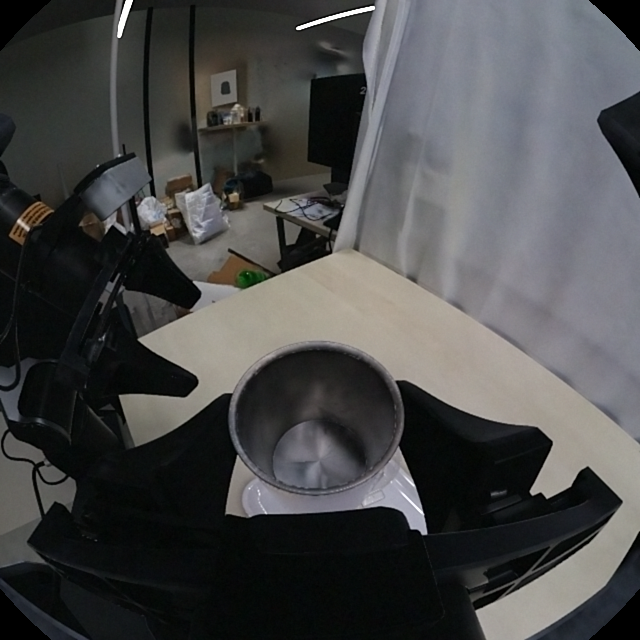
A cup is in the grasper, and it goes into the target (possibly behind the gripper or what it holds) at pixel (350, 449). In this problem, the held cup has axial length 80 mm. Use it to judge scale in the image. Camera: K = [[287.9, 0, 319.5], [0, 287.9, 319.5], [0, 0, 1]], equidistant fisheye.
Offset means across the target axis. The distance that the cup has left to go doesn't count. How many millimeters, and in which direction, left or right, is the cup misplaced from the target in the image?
18 mm, left
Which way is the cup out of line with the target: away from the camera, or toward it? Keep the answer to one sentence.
It is out of line toward the camera.
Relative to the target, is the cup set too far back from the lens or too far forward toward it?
Too far forward toward the lens, 32 mm.
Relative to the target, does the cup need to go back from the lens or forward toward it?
Back from the lens, 32 mm.
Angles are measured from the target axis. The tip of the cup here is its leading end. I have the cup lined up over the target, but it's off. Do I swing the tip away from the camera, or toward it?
Toward the camera.
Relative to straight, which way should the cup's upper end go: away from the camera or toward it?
Its upper end should go away from the camera.
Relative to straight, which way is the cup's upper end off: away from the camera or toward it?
Its upper end is off toward the camera.
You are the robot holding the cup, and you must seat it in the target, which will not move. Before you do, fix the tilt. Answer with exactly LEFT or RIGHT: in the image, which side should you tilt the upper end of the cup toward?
RIGHT
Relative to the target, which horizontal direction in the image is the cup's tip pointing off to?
Right
